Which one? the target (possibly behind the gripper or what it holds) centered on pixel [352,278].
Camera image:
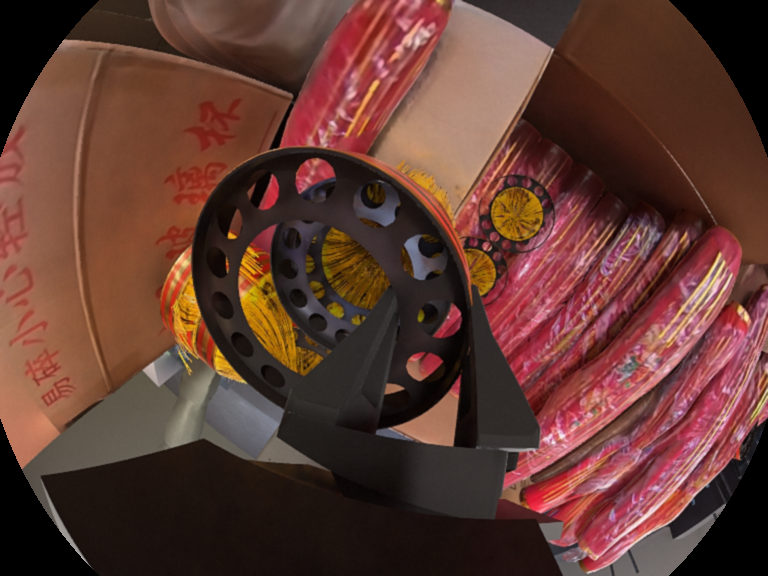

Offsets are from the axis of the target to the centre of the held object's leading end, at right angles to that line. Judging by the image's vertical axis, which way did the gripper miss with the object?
Up

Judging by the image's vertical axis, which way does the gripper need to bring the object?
Down

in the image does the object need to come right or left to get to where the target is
left

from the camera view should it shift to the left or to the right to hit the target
to the left

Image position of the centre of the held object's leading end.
x=326, y=295

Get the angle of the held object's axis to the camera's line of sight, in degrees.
36.1°

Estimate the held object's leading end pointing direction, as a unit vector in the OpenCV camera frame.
[0.24, -0.39, 0.89]

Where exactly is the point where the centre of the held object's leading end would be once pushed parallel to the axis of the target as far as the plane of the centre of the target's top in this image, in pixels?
x=359, y=263

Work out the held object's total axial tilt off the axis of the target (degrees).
1.0°
